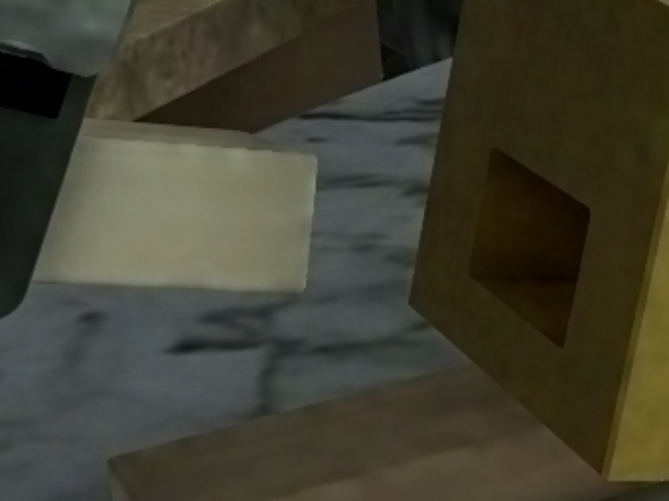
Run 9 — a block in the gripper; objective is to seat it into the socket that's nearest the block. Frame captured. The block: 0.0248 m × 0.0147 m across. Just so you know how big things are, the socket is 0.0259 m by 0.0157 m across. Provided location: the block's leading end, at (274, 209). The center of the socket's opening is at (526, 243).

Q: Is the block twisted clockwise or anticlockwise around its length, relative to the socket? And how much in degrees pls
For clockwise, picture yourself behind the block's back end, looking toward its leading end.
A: anticlockwise, 9°

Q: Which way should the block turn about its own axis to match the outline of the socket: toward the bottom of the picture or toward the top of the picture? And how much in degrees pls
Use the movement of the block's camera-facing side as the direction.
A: down, 9°

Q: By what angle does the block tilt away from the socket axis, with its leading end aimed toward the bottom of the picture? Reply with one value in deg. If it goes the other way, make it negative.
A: 0

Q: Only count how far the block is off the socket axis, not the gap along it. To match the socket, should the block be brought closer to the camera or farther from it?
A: Closer

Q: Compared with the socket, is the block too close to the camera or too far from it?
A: Too far

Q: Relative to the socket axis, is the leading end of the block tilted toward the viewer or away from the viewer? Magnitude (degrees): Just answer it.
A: toward, 1°

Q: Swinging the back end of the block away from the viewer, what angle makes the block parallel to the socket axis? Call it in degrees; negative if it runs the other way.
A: -1

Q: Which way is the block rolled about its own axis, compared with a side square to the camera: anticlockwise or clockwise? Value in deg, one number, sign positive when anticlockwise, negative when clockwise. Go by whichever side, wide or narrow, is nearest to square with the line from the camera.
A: -7

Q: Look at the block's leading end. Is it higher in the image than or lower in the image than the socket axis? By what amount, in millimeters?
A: higher, 1.9 mm

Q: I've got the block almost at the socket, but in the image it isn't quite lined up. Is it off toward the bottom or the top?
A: top

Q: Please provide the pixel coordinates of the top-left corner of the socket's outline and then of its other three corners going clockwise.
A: (491, 144), (591, 209), (563, 350), (467, 274)

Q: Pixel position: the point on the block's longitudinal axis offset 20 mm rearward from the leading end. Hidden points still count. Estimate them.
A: (89, 197)

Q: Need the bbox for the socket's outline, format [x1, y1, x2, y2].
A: [467, 144, 591, 350]

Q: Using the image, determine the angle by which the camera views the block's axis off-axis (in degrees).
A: 71°

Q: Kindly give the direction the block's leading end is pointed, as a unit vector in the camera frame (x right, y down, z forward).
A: [0.86, 0.04, 0.51]

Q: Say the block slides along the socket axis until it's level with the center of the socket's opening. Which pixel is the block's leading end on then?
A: (486, 223)

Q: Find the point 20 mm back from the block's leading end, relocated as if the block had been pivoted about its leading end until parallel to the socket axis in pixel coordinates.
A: (89, 196)

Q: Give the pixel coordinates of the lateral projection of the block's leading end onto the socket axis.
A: (307, 229)
